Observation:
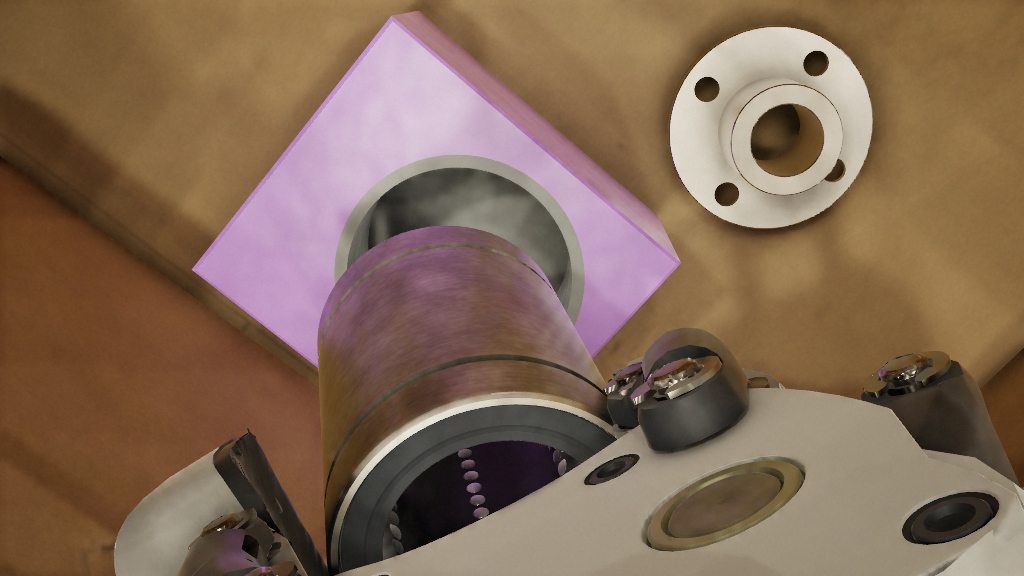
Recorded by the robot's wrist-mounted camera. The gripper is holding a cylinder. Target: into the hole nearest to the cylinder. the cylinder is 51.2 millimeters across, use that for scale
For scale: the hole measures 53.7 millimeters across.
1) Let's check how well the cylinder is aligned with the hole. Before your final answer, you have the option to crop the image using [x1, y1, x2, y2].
[240, 46, 770, 576]
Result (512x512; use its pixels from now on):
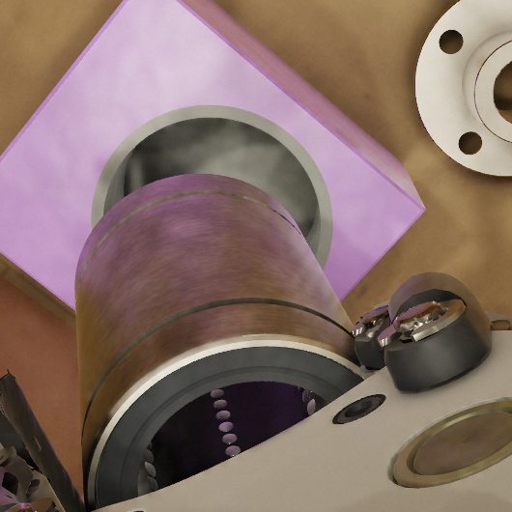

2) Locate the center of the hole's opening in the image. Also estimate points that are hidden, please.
[211, 225]

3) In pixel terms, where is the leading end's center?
[194, 283]

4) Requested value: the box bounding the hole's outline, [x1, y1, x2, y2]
[103, 117, 320, 327]

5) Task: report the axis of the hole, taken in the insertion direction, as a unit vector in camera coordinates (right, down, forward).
[0.03, -0.27, 0.96]

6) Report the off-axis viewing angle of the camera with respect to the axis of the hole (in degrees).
16 degrees

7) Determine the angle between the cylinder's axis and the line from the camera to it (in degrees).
27 degrees

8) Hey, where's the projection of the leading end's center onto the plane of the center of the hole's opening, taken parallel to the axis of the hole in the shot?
[206, 241]

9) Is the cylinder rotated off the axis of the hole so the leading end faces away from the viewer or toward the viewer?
toward

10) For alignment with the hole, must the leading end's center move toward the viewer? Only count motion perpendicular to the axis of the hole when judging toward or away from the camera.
yes

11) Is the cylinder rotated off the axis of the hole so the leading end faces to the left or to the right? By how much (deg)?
left, 14 degrees
